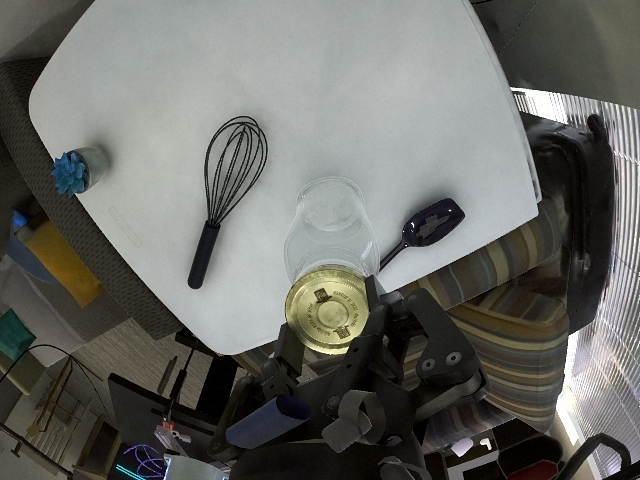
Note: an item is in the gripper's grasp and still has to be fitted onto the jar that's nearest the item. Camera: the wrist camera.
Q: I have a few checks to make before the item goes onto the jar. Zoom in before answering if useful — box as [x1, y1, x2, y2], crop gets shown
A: [250, 240, 380, 370]
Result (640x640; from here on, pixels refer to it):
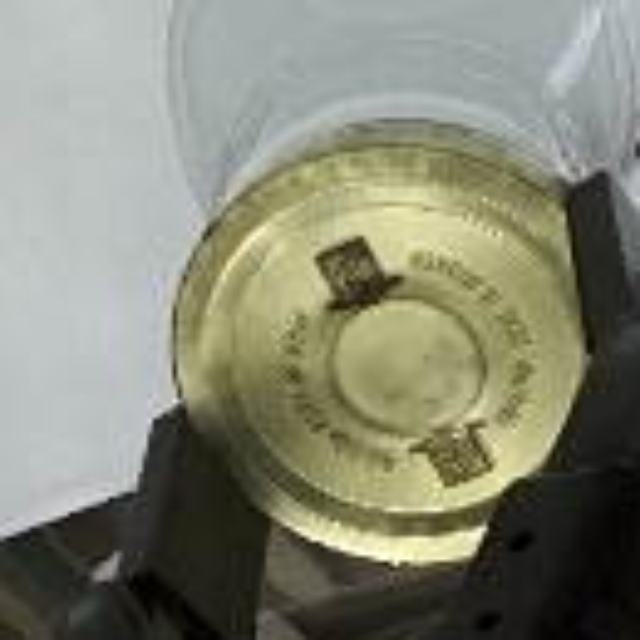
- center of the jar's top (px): [406, 255]
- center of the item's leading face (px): [411, 335]
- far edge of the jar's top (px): [408, 397]
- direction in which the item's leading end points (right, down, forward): [0.15, -0.22, 0.96]
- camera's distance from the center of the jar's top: 22.7 cm
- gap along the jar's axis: 18.5 mm
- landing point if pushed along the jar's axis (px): [410, 256]

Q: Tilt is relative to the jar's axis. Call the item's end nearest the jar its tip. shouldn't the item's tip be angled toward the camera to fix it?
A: yes

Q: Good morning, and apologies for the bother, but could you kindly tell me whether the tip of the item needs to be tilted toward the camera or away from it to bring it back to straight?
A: Toward

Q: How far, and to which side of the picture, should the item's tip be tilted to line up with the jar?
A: 7° to the left
